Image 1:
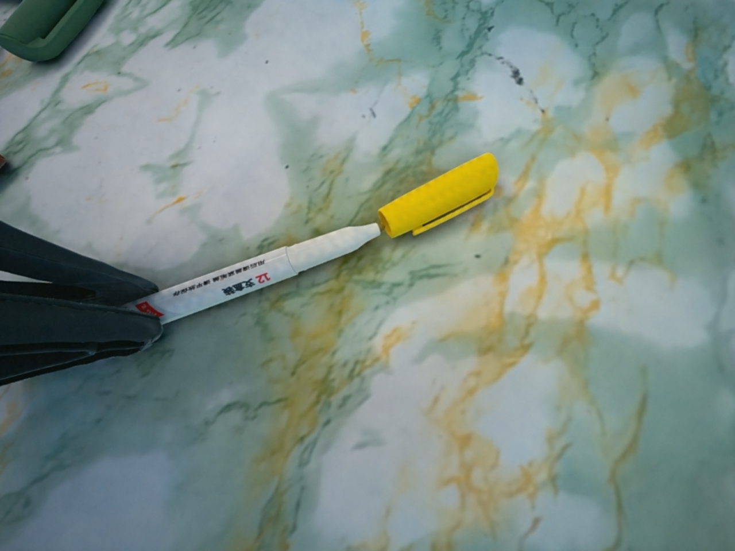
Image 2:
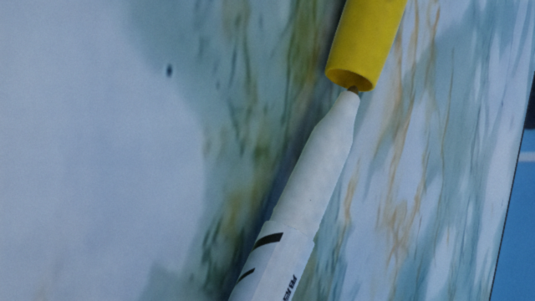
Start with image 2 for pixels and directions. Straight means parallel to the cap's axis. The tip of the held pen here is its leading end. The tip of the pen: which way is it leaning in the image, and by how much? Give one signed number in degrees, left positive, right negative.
-5°
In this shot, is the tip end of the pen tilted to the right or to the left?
It's tilted to the right.
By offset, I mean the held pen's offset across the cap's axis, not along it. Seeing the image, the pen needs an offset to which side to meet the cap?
The left
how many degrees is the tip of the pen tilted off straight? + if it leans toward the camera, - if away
-7°
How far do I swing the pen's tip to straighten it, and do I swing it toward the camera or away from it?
7°, toward the camera
